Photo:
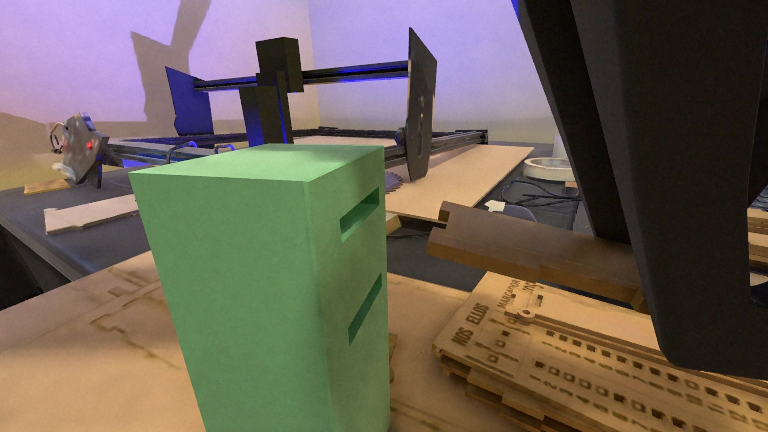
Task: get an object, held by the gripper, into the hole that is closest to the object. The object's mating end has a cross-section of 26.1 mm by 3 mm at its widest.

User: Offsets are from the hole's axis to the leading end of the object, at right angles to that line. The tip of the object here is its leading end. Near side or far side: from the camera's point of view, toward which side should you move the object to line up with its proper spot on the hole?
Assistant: Far side
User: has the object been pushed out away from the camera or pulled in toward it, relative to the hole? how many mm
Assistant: pulled in toward the camera, 5.7 mm
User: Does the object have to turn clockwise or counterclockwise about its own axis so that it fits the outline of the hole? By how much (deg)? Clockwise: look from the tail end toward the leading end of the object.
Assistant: 0°
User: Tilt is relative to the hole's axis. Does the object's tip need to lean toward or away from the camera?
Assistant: It needs to lean away from the camera.
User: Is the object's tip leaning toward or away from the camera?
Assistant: It's leaning toward the camera.
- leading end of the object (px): x=435, y=222
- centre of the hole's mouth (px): x=362, y=210
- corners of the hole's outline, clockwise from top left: x=339, y=219, x=379, y=186, x=379, y=204, x=341, y=244
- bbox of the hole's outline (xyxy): [339, 186, 379, 244]
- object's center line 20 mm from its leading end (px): x=528, y=246
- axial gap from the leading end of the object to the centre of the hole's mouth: 19.3 mm
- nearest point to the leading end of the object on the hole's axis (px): x=438, y=216
